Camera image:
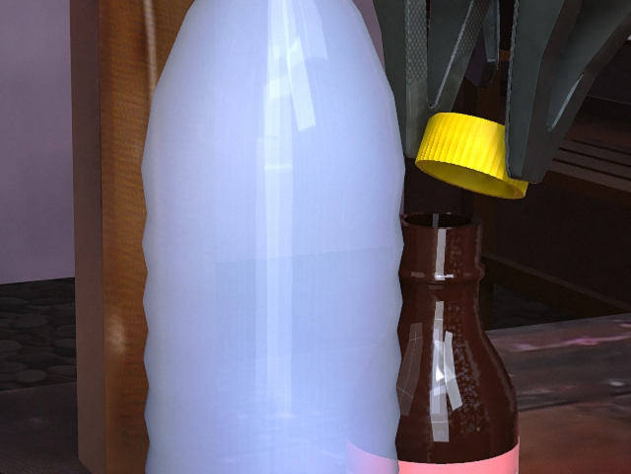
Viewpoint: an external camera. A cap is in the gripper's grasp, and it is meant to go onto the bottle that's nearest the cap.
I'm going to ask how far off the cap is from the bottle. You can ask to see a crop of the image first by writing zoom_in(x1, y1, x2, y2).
zoom_in(350, 10, 630, 290)
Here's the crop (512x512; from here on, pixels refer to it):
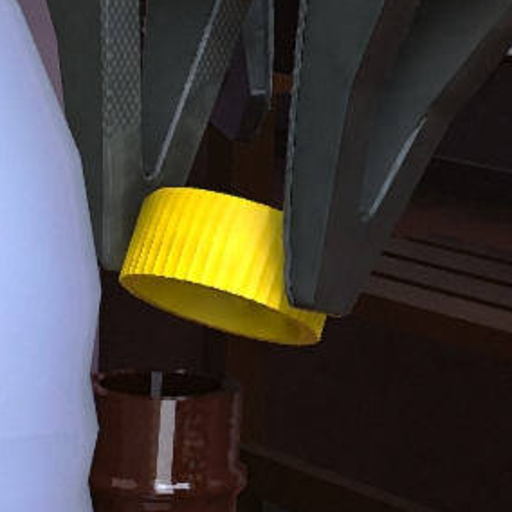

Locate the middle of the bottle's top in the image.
(160,384)

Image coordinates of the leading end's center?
(218,310)

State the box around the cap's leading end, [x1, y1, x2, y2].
[118, 273, 318, 345]

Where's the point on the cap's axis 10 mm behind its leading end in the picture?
(238,247)

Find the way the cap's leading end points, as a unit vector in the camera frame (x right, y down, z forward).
[-0.30, 0.94, -0.13]

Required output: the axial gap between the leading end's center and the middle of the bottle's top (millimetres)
13 mm

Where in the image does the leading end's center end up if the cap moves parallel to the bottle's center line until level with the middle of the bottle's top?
(216,398)

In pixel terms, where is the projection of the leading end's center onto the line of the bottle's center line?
(162,297)

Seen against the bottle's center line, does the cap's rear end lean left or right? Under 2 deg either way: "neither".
Right

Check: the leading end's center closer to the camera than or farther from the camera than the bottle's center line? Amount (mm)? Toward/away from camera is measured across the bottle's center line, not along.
Closer, 10 mm

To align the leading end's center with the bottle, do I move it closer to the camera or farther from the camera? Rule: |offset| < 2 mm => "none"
Farther

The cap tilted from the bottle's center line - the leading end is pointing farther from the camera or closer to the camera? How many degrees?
Closer, 21 deg

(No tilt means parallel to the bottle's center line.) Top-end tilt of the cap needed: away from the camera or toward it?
The top end needs tilting 21° toward the camera.
